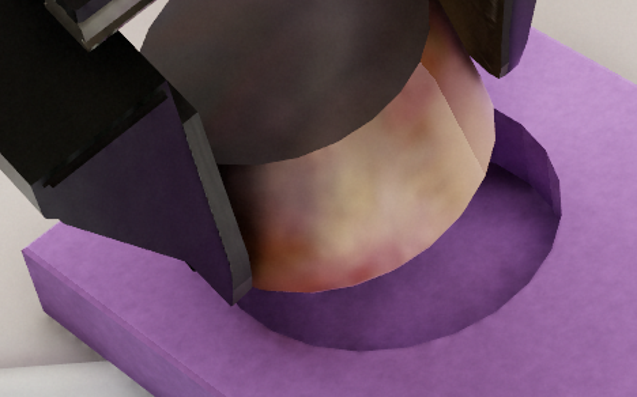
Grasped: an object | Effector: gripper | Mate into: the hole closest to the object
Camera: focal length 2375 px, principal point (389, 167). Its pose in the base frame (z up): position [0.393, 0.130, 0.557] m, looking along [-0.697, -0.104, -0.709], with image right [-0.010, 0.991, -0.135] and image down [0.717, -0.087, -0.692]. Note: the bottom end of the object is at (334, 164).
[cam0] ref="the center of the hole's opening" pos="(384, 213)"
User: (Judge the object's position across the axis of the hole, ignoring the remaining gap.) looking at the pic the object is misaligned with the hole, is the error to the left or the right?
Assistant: to the left
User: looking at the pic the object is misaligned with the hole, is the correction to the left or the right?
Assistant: to the right
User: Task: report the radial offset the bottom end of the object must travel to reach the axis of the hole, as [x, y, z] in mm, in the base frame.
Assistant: [7.3, 7.7, 0.0]
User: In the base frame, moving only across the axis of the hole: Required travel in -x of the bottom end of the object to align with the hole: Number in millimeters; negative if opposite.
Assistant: -7.3
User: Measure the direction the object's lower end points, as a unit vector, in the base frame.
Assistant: [-0.07, 0.13, -0.99]
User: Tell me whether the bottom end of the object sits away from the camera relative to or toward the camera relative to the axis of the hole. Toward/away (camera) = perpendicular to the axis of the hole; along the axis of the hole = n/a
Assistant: Away
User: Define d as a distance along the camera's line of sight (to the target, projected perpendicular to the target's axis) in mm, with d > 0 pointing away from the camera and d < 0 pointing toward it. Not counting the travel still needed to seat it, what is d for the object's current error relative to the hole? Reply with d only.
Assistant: 8.5
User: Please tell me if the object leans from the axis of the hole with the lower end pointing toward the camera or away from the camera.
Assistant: Away
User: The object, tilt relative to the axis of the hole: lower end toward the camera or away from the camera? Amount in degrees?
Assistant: Away, 3°
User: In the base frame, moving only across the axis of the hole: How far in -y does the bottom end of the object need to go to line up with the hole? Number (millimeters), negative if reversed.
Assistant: -7.7
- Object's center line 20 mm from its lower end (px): (299, 86)
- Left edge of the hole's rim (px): (209, 250)
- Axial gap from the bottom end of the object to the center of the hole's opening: 5.1 mm
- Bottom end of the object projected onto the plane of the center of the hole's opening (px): (338, 185)
